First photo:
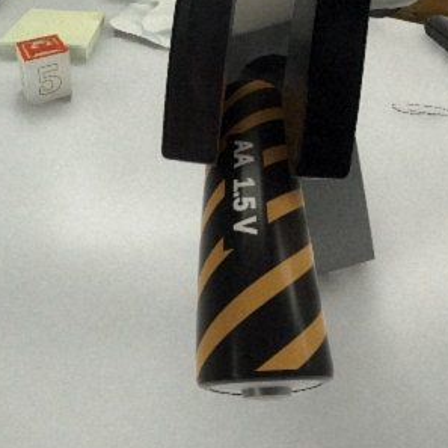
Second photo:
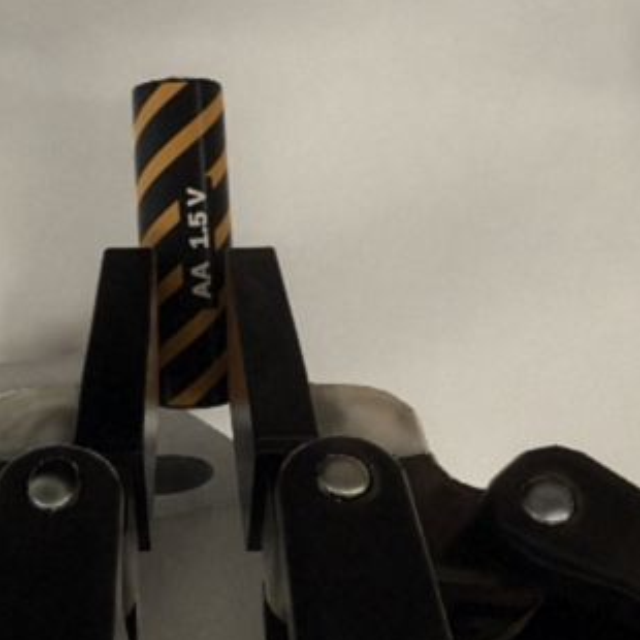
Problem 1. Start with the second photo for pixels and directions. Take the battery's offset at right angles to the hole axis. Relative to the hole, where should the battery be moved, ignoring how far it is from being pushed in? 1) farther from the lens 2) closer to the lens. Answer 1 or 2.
1

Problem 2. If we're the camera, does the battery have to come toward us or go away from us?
away from us

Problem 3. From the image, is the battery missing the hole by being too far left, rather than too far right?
No

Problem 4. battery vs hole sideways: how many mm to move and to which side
6 mm, left

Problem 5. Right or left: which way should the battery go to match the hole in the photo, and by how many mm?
Left, 6 mm

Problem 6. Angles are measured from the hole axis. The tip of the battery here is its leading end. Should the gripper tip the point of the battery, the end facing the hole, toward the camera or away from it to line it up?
Away from it

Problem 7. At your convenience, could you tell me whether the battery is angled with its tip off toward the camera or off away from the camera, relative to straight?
Toward

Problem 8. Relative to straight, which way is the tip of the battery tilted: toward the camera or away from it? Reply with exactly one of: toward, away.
toward
